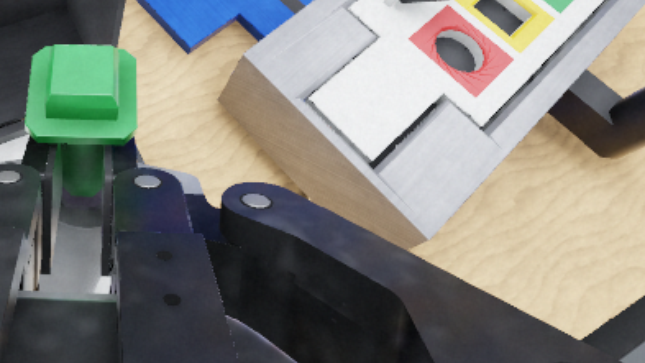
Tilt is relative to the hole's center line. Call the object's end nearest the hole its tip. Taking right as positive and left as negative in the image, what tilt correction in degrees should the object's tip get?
-8°

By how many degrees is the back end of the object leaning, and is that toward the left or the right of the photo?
8°, toward the left.

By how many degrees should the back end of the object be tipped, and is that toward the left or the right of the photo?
8°, toward the right.

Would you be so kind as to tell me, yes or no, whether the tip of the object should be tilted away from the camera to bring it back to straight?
No

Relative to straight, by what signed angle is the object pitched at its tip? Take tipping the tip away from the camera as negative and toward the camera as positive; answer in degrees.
-11°

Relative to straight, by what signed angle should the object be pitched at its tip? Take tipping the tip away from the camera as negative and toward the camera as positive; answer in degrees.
+11°
